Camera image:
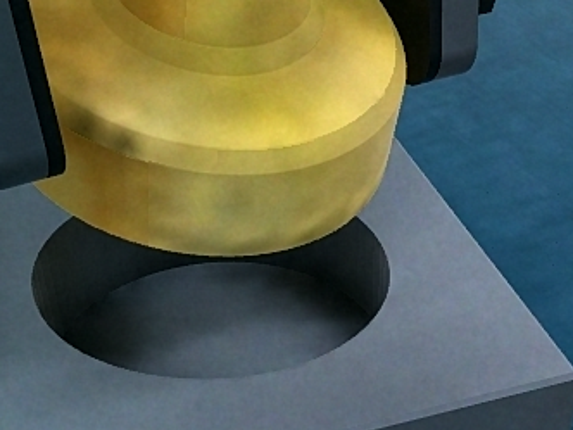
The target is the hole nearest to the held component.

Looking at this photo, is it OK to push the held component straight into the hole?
Not yet. Swing the held component's top 7° to the left and 16° further from the camera, pivoting on its bottom. Then guide it straight in.
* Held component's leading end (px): [203, 120]
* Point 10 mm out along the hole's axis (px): [211, 197]
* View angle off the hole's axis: 55°
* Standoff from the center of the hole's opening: 20.3 mm
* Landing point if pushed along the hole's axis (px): [217, 267]
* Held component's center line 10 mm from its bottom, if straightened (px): [195, 35]
